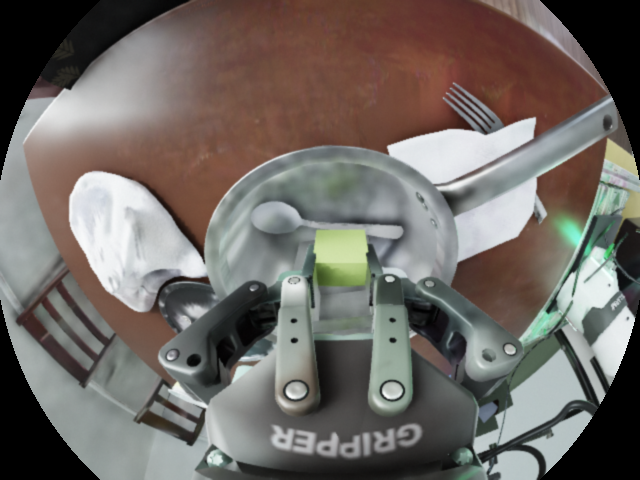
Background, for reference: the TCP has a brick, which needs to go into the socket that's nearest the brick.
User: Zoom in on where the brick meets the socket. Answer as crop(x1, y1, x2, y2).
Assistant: crop(300, 230, 420, 350)
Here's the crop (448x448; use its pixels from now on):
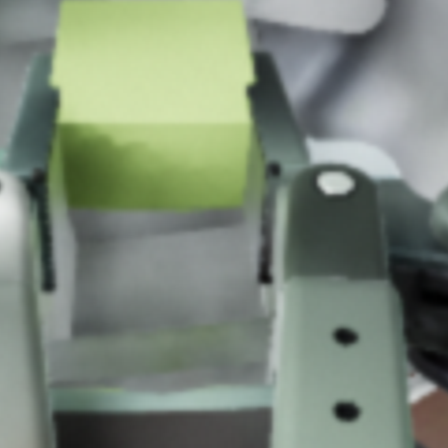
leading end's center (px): [152, 157]
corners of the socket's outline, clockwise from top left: [61, 192], [246, 168], [269, 316], [47, 340]
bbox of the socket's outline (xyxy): [47, 168, 269, 340]
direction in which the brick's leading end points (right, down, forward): [0.05, 0.80, 0.60]
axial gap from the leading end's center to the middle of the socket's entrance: 4.6 mm
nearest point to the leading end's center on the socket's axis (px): [150, 230]
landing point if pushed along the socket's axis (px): [155, 176]
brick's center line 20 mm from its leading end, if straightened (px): [134, 67]

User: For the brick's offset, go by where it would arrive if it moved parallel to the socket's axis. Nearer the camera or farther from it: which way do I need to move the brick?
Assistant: Nearer the camera.

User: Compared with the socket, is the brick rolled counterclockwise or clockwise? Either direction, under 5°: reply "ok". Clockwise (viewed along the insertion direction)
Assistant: ok

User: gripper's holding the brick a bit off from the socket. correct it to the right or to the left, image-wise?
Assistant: to the left

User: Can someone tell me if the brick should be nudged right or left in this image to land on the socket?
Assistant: It should be nudged left.

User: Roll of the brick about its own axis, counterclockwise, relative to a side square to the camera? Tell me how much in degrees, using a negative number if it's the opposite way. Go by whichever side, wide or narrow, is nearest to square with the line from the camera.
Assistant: 1

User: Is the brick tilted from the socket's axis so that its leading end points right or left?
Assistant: left

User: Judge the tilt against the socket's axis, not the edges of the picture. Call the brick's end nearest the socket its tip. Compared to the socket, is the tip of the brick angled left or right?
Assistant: Left.

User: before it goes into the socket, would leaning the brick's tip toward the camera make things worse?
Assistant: no
